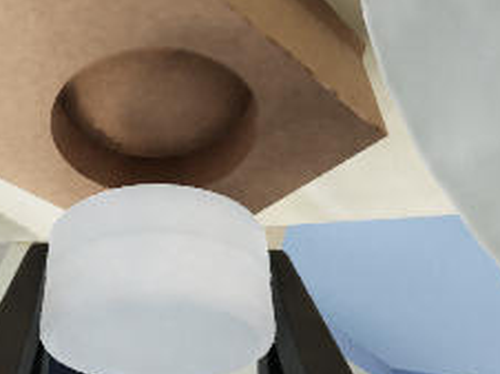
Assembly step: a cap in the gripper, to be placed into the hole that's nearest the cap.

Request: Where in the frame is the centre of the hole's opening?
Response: [155, 130]

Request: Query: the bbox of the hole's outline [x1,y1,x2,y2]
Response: [50, 47, 260, 195]

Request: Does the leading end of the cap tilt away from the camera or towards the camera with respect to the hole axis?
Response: Towards

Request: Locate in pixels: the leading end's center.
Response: [157, 245]

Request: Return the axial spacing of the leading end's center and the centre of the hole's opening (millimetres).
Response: 23

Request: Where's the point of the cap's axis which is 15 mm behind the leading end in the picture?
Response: [157, 319]

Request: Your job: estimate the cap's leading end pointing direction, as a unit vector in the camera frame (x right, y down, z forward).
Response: [0.00, -0.78, 0.62]

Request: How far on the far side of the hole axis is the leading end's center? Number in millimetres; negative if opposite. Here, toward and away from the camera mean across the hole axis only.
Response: +8

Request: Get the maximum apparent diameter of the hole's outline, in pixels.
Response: 210

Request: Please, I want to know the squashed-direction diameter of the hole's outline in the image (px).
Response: 148

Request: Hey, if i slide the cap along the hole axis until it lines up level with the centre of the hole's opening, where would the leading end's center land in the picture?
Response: [156, 156]
